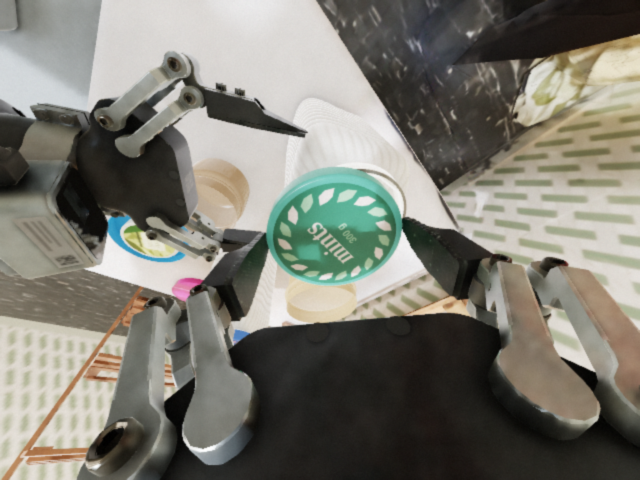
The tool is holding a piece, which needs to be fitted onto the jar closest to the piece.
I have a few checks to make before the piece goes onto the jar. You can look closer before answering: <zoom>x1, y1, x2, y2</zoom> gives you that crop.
<zoom>180, 60, 450, 330</zoom>
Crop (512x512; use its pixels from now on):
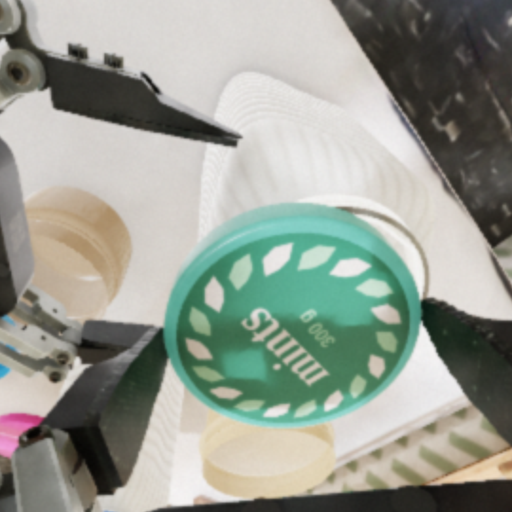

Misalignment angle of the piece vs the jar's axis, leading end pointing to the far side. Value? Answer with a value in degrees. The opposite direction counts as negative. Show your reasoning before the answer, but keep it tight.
Leading end at [289, 324]
10 mm back along its center line: [292, 340]
If it were straight, that would be at [293, 343]
The difference has a component of 2.2 px to the near side
At about 2.1 px/mm, that's 2.2 / 2.1 = 1.0 mm
Its back end leans asin(1.0 / 10) = 6° that way, so its leading end points to the far side
Final answer: 6

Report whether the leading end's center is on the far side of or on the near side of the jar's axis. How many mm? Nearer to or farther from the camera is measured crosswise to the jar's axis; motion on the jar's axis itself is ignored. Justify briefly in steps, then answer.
Leading end at [289, 324], jar at [326, 308]
Gap along the axis ≈ 16.5 mm
Pushed straight on, it lands at [284, 298]
Its miss has a component of 21.1 px to the near side
Scale that way ≈ 1.93 px/mm
Offset = 21.1 / 1.93 = 10.9 mm
Final answer: 10.9 mm to the near side

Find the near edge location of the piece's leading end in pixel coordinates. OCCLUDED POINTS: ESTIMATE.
[253, 209]

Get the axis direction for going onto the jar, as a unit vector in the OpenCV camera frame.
[-0.08, -0.67, 0.74]

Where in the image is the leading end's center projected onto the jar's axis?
[334, 334]
